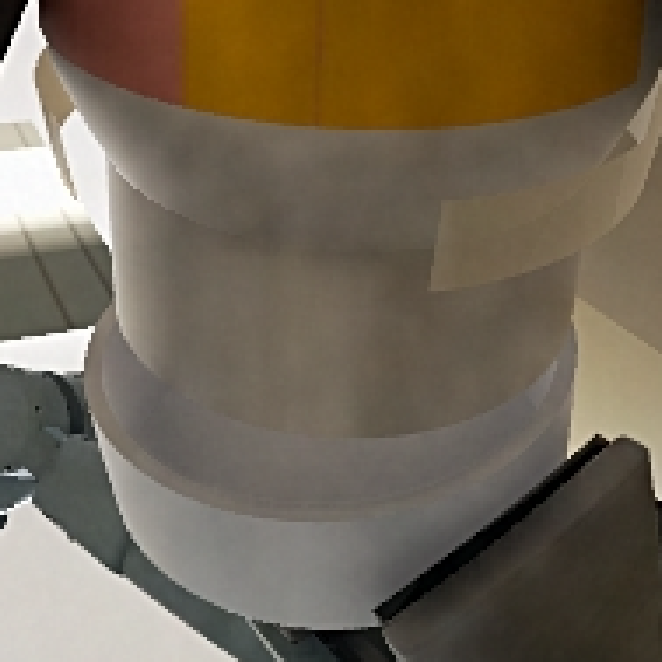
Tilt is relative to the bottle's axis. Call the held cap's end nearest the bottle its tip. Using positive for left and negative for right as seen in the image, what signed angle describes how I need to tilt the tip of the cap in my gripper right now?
-5.2°

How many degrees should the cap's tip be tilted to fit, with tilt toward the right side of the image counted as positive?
5.2°

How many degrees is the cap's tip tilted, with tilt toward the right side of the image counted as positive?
-5.2°

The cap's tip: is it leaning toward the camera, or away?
toward

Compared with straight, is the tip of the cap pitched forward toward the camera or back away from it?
The tip is pitched forward toward the camera.

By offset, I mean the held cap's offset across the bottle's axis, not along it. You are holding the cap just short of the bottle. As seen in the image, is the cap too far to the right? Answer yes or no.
No

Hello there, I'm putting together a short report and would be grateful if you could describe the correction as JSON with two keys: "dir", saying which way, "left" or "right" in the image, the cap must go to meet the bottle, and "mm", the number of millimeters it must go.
{"dir": "right", "mm": 1.5}
